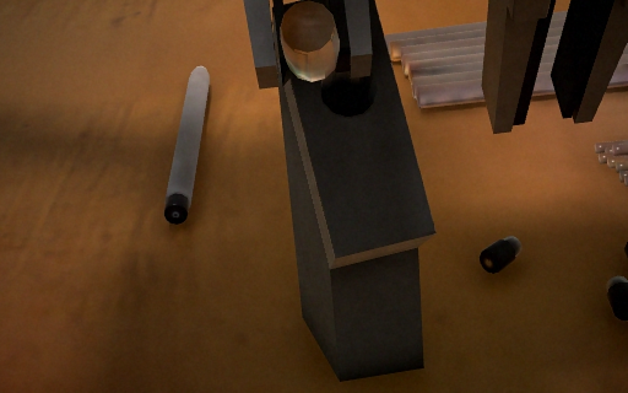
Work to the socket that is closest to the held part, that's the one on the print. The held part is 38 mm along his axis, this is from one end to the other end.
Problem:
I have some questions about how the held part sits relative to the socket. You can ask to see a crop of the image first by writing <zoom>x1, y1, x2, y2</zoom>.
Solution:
<zoom>210, 0, 440, 230</zoom>
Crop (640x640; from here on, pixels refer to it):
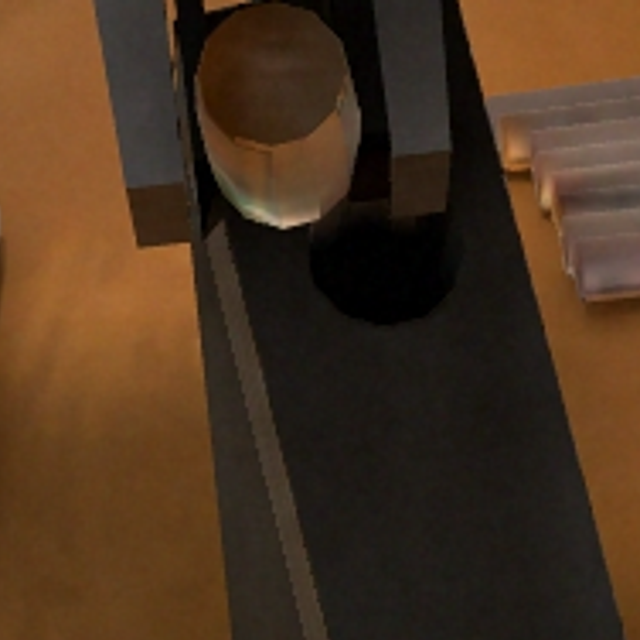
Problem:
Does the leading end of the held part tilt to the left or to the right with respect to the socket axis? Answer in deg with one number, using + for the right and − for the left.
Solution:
2
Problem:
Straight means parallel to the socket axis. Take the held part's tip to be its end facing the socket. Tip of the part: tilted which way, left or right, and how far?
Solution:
2° to the right
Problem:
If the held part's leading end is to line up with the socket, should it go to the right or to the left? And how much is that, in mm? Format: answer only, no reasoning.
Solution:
8 mm right
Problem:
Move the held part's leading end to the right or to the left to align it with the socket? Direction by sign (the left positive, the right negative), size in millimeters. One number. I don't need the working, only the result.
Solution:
-8
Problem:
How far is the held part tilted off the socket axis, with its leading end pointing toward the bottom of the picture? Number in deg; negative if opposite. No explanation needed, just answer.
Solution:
-7
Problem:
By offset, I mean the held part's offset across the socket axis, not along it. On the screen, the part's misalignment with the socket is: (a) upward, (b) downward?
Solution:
(a) upward
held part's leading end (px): (284, 158)
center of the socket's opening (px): (385, 246)
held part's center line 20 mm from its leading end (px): (278, 117)
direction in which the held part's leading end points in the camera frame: [0.02, 0.01, 1.00]
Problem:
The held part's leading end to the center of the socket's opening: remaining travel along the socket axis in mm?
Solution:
Hard to tell when looking along the axis: about 7 to 34 mm. A look from the side would help.
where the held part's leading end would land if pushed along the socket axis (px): (279, 228)
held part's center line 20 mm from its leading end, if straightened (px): (290, 83)
